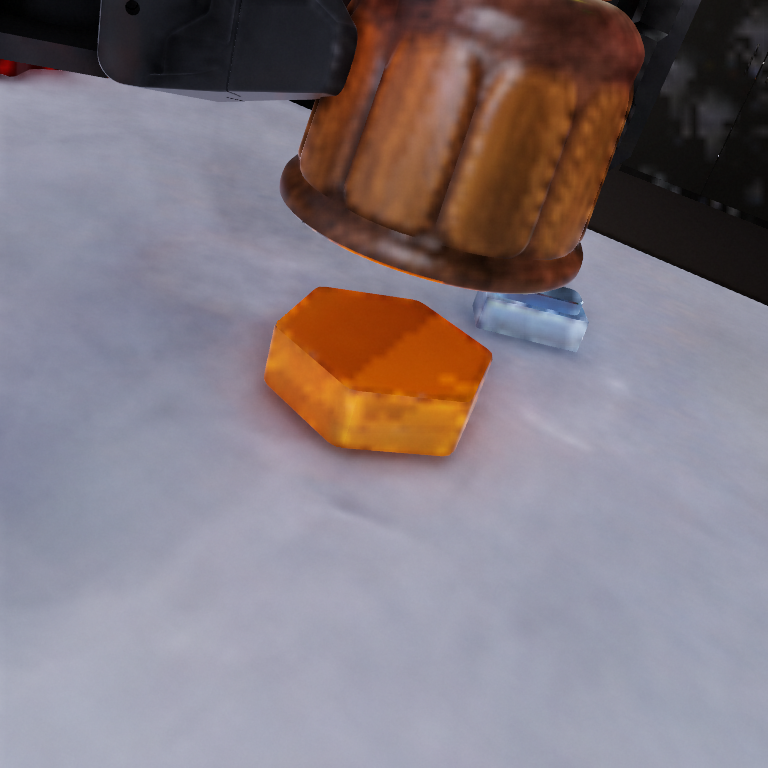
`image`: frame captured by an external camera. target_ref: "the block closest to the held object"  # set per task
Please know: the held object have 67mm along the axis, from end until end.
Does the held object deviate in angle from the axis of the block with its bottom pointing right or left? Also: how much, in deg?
0.7° left
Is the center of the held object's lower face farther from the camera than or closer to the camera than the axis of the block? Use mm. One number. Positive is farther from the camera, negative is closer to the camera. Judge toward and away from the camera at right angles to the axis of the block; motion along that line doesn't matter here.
-3.2
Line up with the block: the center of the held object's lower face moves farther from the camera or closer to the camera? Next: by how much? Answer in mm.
3.2 mm farther
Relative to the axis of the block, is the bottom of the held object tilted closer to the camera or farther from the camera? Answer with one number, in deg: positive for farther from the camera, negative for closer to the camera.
-0.2
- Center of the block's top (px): (388, 338)
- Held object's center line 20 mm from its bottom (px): (461, 128)
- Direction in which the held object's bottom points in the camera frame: [-0.26, 0.82, 0.50]
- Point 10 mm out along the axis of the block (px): (400, 299)
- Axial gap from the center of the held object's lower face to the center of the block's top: 29.3 mm
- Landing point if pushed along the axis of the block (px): (393, 346)
